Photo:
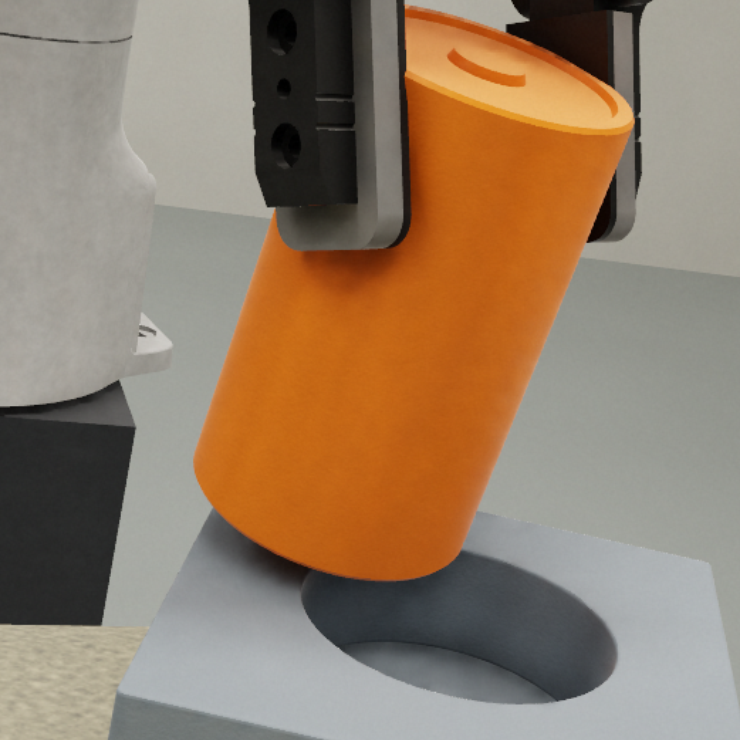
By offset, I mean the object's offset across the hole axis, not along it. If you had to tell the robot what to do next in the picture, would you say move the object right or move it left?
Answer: I'd say move it right.

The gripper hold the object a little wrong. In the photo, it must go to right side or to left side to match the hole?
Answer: Right side

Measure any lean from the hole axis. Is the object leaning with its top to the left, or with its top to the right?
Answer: Top to the right

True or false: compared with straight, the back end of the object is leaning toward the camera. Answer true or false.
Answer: true

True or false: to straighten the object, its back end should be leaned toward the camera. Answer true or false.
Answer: false

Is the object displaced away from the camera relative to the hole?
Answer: Yes
